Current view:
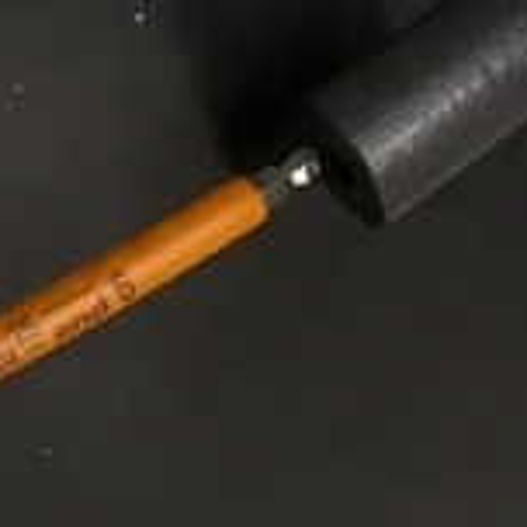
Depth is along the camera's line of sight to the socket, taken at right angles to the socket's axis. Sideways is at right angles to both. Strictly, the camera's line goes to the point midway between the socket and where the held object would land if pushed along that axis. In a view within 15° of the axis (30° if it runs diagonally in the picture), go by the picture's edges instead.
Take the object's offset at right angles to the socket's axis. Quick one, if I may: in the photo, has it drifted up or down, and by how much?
Up, 3 mm
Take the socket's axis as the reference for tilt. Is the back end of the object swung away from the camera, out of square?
No
